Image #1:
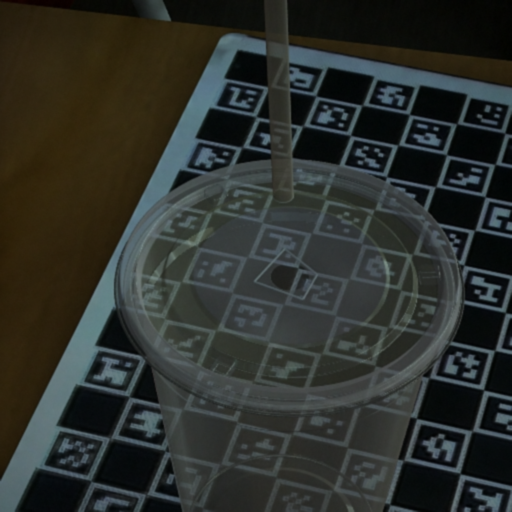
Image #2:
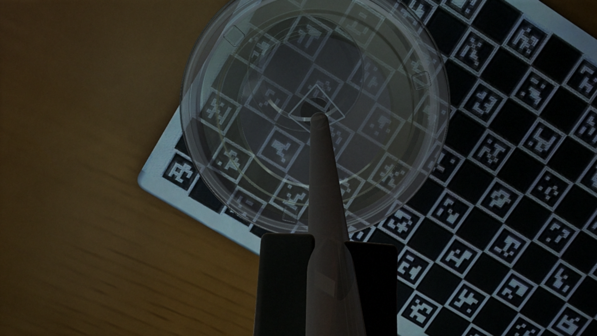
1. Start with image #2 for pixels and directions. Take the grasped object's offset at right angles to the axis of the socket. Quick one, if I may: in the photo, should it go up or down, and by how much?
Down, 1.9 mm
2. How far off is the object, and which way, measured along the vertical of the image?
1.9 mm toward the top
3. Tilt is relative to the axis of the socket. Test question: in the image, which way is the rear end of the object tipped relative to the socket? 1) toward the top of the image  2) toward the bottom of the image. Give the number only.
1
